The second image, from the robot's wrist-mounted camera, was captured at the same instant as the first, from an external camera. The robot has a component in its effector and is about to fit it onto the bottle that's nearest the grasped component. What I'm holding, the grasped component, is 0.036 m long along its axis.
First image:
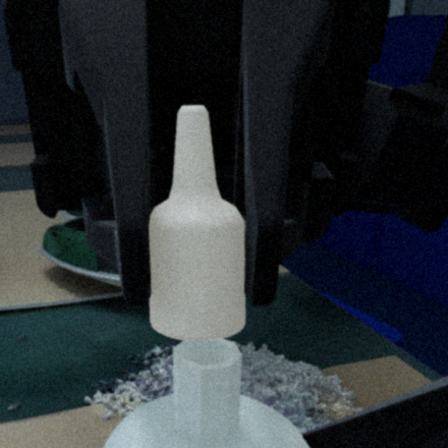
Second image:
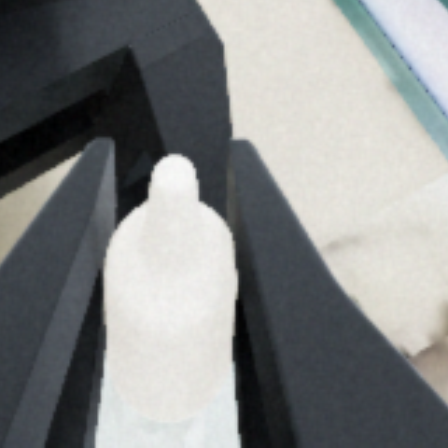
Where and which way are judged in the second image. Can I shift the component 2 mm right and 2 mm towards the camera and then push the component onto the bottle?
Not yet. That move goes the wrong way. Move the component 2 mm left and 2 mm towards the camera. Then push it straight on.
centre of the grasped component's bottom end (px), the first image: (197, 319)
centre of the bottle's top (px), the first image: (206, 351)
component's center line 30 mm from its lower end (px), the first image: (198, 147)
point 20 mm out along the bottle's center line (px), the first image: (206, 250)
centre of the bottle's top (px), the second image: (157, 386)
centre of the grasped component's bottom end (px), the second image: (170, 339)
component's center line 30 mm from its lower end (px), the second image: (166, 200)
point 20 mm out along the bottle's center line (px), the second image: (156, 299)
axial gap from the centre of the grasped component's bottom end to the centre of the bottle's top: 8 mm
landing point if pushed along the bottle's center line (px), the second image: (170, 370)
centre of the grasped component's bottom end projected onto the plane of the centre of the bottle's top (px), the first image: (197, 356)
